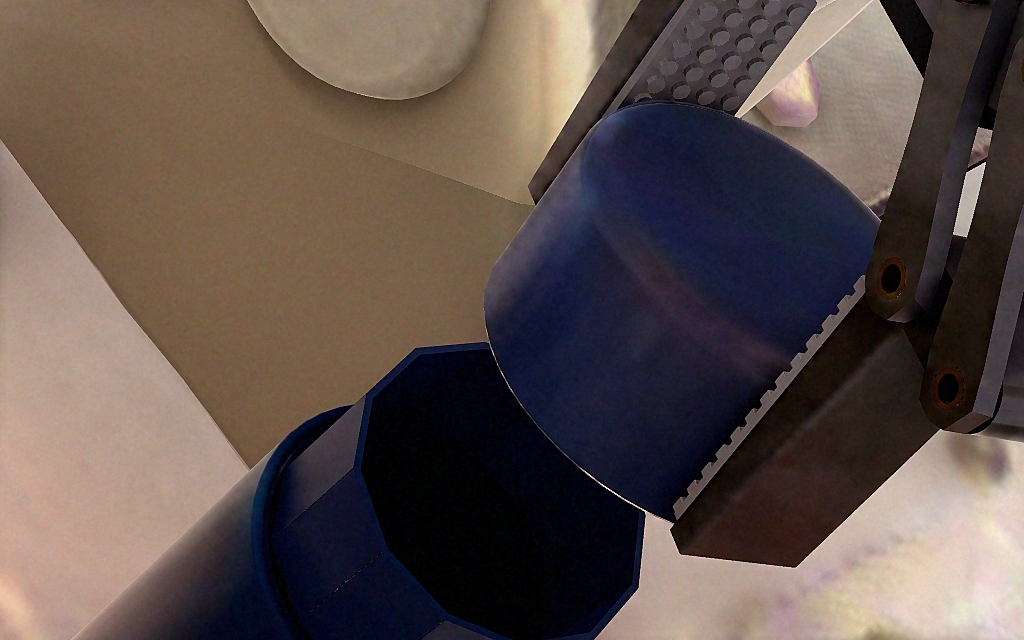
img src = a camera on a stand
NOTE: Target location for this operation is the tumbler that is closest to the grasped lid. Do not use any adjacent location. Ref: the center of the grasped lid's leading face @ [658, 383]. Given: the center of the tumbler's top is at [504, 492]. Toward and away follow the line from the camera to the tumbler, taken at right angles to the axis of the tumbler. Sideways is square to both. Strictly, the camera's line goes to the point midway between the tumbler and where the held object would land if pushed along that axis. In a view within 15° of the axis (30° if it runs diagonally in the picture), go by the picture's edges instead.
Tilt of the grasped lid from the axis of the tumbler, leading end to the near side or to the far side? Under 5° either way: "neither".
near side

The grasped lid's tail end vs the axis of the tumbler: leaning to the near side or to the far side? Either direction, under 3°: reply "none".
far side

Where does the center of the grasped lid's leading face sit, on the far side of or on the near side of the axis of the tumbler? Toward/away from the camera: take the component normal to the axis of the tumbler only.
far side

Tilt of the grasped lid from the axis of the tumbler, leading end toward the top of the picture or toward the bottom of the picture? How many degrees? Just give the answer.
11° down

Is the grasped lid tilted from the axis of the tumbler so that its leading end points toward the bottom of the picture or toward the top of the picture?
down
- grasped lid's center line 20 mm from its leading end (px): [723, 301]
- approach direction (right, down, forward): [-0.52, 0.46, 0.72]
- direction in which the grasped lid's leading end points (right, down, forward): [-0.49, 0.67, 0.56]
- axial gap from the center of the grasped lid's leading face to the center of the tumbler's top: 43.1 mm
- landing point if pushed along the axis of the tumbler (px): [521, 493]
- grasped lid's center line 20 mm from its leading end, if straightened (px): [728, 327]
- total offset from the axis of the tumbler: 3.5 mm
